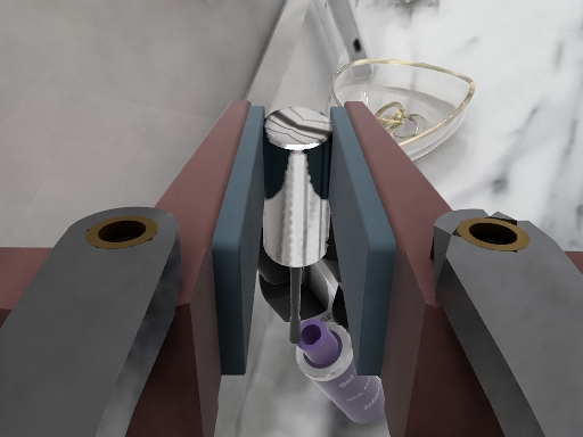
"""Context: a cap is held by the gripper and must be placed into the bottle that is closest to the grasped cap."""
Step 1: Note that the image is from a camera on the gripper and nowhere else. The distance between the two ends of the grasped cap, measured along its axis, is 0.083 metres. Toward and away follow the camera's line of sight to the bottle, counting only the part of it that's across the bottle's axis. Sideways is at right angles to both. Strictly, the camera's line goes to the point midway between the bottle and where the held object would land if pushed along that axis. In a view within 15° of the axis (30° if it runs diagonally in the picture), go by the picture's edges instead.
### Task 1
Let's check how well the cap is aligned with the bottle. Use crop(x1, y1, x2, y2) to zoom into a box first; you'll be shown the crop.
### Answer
crop(210, 230, 360, 380)
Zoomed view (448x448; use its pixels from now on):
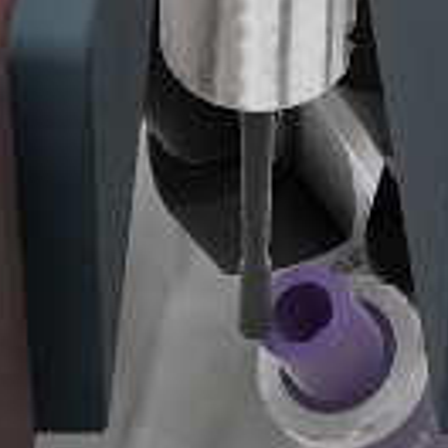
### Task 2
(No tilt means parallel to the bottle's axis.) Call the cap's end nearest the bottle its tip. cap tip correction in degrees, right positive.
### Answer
20
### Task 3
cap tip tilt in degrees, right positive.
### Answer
-20
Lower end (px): (255, 323)
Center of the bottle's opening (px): (302, 312)
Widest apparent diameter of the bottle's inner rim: 66 px
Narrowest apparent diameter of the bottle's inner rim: 56 px
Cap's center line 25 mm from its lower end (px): (256, 190)
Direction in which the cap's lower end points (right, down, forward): [0.00, 0.68, 0.73]
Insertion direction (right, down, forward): [0.39, 0.59, 0.70]
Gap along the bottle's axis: 2 mm
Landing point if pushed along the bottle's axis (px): (264, 333)
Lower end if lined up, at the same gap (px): (293, 302)
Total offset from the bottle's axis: 5 mm
